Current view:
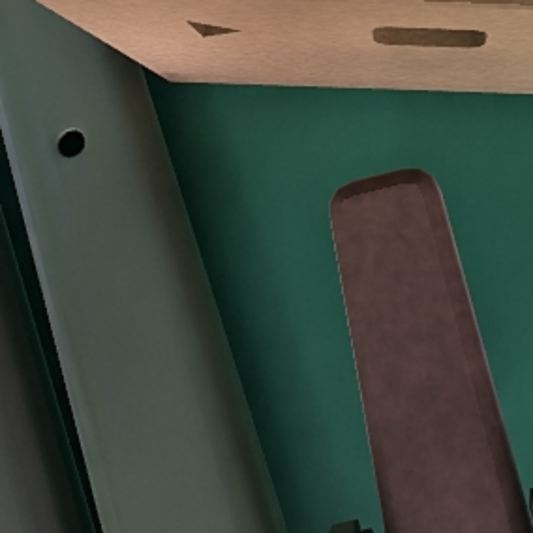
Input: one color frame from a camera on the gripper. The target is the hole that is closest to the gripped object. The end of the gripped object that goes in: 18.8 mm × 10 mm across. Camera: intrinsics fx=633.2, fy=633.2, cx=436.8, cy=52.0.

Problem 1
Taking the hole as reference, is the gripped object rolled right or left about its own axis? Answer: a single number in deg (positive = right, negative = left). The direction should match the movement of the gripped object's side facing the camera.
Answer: -7

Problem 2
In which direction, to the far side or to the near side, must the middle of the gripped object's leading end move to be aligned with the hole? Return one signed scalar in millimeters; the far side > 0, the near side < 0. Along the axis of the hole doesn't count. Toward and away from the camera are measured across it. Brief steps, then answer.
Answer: Leading end at x=379, y=175, hole at x=429, y=37
Gap along the axis ≈ 22.9 mm
Pushed straight in, it lands at x=386, y=43
Its miss has a component of 7.4 px to the far side
Scale that way ≈ 1.63 px/mm
Offset = 7.4 / 1.63 = 4.5 mm
So: -4.5

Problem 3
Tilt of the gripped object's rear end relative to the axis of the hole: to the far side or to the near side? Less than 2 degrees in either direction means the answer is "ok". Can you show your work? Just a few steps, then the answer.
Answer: If it were straight, the gripped object would be seen about 86° from end-on
It's seen about 86° from end-on
Its rear end leans 86 - 86 = 0°
So: ok

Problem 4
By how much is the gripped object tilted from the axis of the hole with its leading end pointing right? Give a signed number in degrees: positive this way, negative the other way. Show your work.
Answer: Leading end at x=379, y=175
50 mm back along its center line: x=452, y=507
If it were straight, that would be at x=362, y=522
The difference has a component of 89.7 px right
At about 6.79 px/mm, that's 89.7 / 6.79 = 13.2 mm
Its rear end leans asin(13.2 / 50) = 15° that way, so its leading end points left
So: -15

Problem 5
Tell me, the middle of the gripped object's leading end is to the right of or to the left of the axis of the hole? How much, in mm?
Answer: left, 7.4 mm

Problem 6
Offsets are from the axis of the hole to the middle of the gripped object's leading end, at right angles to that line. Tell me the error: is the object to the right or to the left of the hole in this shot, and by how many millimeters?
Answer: To the left, 7.4 millimeters
